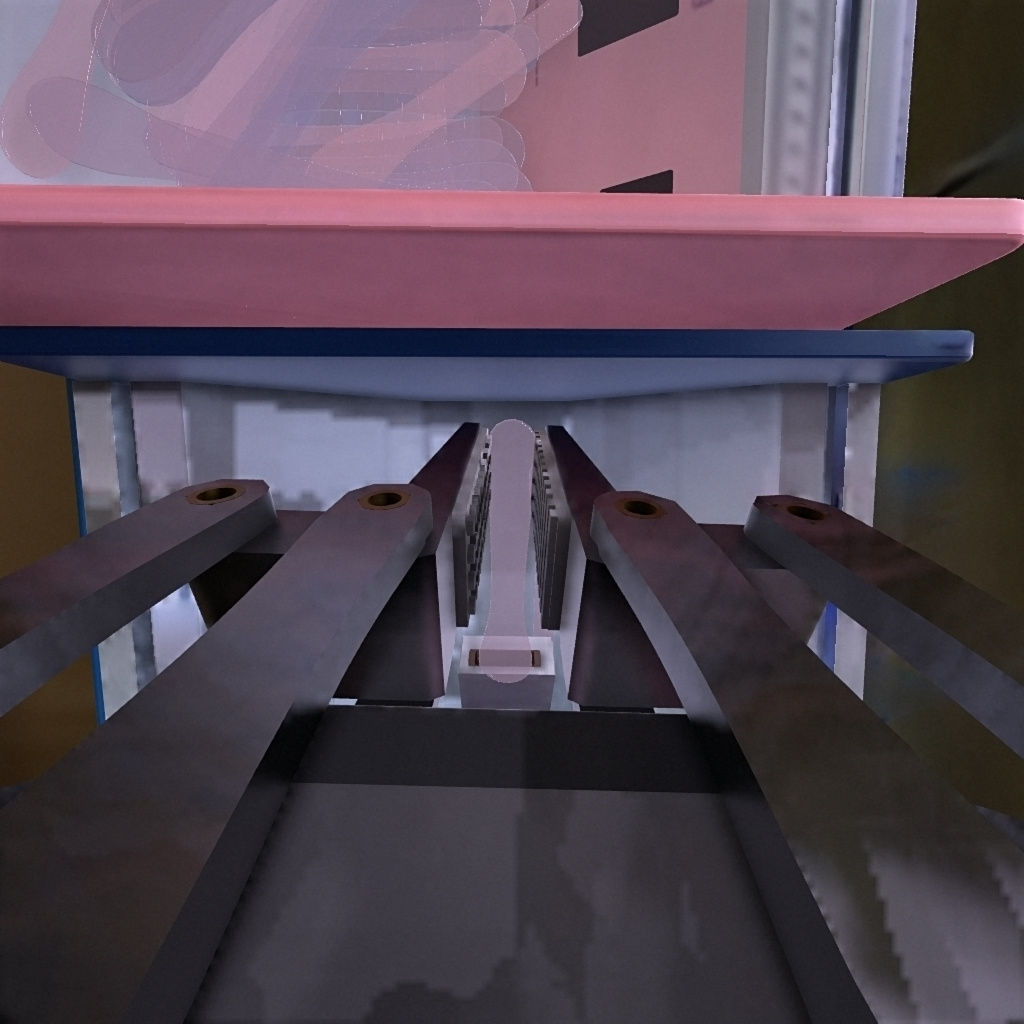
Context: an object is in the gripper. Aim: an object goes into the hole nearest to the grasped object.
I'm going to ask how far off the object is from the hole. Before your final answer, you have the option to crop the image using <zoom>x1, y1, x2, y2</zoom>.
<zoom>410, 560, 610, 760</zoom>
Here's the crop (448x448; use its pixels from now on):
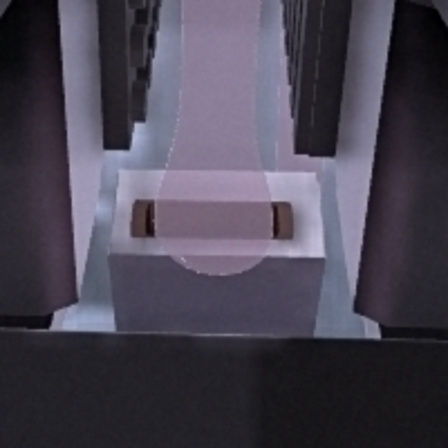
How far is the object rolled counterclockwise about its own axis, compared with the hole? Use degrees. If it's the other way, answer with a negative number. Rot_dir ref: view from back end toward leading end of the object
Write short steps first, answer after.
Across its leading end, its midline runs from (187, 269) to (235, 274)
Matched to the hole, that would run from (187, 271) to (236, 272)
So it's rolled about 6° clockwise
=> -6
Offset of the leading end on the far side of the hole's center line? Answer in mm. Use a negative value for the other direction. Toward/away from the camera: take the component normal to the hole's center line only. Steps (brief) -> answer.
Leading end at (211, 272), hole at (212, 219)
Gap along the axis ≈ 1.4 mm
Pushed straight in, it lands at (211, 275)
Its miss has a component of 56.2 px toward the camera
Scale that way ≈ 4.54 px/mm
Offset = 56.2 / 4.54 = 12.4 mm
=> -12.4
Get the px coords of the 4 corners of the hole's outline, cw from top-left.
(147, 203), (278, 205), (279, 236), (144, 234)
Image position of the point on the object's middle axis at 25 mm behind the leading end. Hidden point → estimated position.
(214, 196)
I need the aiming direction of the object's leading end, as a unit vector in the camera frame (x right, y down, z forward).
[-0.03, 0.81, 0.59]
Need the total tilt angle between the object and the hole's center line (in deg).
1
